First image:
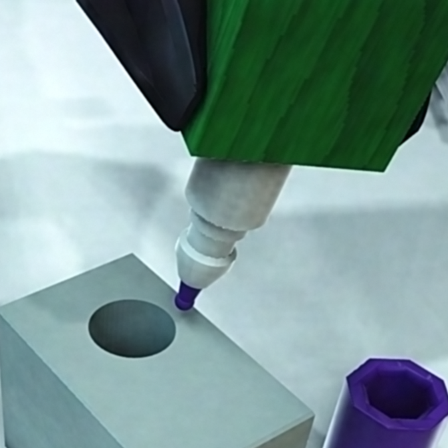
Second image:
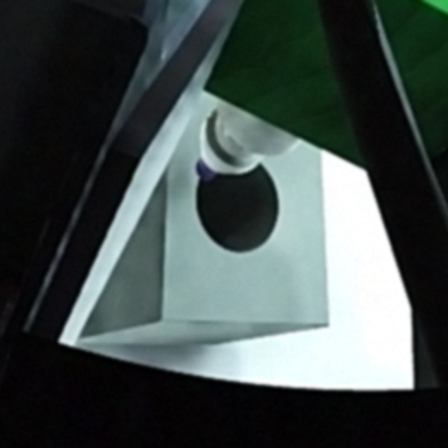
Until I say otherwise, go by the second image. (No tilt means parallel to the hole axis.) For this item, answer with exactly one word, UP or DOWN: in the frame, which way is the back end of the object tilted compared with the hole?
UP

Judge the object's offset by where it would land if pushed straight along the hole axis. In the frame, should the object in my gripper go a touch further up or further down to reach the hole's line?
down

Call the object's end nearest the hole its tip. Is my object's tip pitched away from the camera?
Yes.

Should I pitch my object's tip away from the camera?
No.

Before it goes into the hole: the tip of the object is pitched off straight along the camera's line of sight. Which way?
Away from the lens

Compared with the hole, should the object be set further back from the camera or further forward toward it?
Further back

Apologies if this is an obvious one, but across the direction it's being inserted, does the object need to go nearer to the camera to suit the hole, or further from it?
further

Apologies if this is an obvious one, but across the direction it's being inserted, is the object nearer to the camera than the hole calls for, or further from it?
nearer
